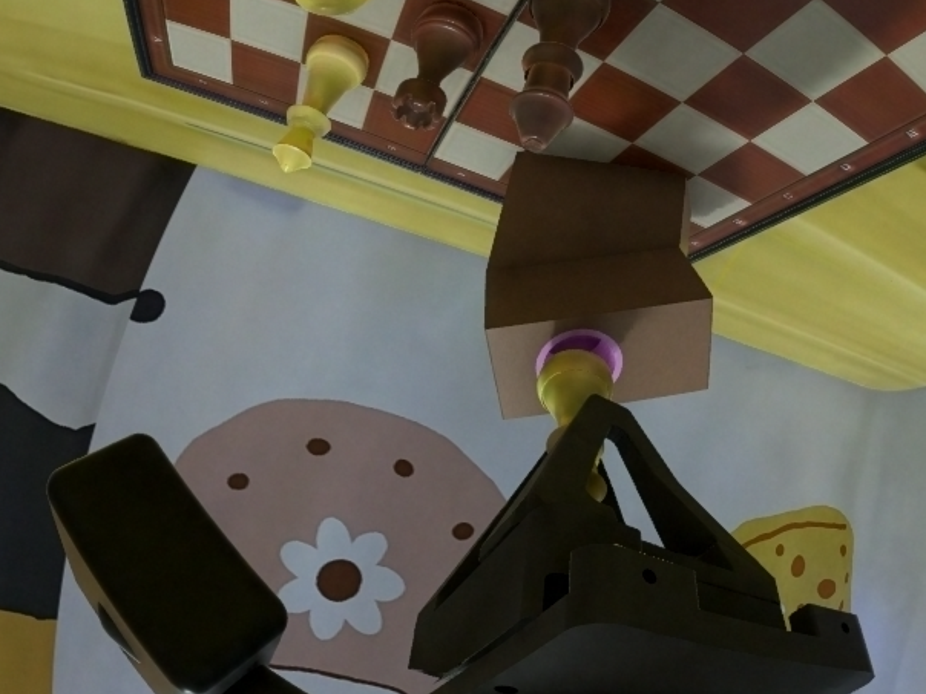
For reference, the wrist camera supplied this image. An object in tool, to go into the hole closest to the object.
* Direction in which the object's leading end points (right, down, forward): [0.03, -0.51, 0.86]
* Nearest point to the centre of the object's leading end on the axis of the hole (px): (583, 382)
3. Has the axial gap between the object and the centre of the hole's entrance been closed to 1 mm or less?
No
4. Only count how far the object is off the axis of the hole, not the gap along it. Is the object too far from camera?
No
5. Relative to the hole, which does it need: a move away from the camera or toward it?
away
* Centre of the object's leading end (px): (575, 377)
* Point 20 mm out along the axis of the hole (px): (587, 400)
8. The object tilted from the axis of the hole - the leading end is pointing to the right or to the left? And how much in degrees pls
7 degrees right
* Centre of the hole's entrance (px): (579, 366)
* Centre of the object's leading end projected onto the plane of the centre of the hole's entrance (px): (571, 360)
